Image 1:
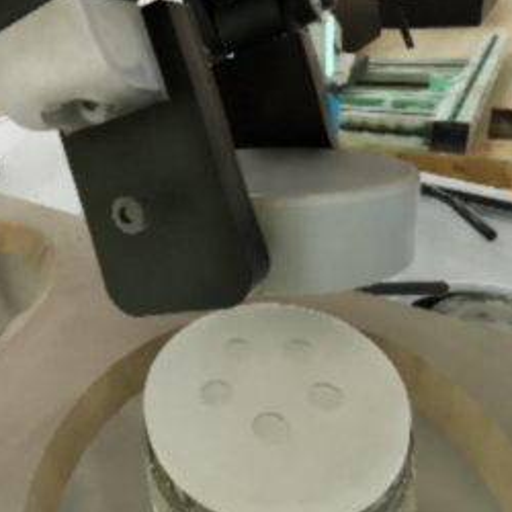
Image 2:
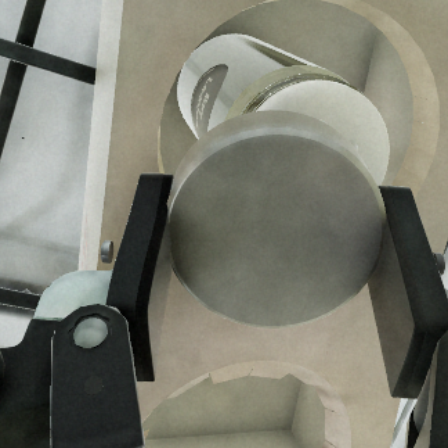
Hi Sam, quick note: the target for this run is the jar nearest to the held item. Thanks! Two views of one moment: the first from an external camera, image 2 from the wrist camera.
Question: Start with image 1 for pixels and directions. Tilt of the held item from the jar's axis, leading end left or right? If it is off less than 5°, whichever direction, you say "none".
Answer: none

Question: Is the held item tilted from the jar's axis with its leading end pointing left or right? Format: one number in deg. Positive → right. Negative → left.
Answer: -3

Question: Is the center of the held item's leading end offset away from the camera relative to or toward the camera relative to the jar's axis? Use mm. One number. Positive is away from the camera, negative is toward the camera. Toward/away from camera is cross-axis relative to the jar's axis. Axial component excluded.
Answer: 17.1

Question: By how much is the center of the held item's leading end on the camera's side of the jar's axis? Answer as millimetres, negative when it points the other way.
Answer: -17.1

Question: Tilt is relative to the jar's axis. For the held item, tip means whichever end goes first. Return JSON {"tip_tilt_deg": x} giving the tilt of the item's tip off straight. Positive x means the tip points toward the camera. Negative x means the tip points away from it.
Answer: {"tip_tilt_deg": 14}

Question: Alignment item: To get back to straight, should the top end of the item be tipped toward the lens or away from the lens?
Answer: The top end should be tipped 14° toward the lens.
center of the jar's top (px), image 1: (268, 381)
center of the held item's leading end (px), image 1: (270, 241)
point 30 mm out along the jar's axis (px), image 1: (257, 211)
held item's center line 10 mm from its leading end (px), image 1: (270, 184)
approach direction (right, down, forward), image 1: [0.14, 0.89, 0.43]
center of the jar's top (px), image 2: (318, 162)
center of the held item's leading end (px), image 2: (270, 207)
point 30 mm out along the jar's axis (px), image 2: (374, 209)
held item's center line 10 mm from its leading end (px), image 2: (273, 228)
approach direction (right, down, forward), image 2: [-0.23, -0.28, 0.93]
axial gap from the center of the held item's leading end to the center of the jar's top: 14.5 mm
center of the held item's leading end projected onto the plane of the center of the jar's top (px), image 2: (252, 184)
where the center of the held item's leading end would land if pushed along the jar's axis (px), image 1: (273, 309)
